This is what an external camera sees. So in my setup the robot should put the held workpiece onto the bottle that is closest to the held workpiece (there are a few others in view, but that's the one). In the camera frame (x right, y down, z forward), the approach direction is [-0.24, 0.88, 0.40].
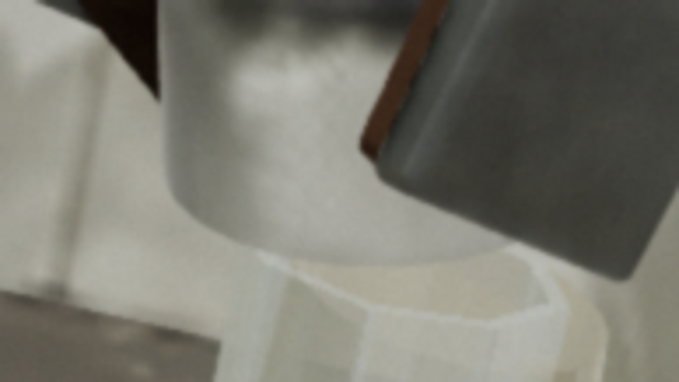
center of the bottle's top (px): (408, 261)
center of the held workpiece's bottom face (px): (371, 166)
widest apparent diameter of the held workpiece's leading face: 416 px
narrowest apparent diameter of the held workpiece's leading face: 191 px
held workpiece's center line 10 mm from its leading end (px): (373, 38)
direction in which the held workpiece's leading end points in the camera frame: [-0.05, 0.81, 0.58]
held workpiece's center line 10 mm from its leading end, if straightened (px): (401, 33)
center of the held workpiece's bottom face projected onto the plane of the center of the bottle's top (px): (353, 248)
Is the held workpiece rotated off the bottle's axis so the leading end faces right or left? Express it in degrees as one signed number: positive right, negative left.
11
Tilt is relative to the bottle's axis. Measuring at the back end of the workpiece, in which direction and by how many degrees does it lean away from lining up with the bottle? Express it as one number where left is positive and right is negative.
+11°
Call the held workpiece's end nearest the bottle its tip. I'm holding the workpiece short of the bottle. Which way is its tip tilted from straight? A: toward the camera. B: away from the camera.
B
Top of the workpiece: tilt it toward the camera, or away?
Away
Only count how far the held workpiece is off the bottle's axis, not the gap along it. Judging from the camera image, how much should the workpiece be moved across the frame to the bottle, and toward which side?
4 mm toward the right
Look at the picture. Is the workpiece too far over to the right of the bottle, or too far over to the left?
left
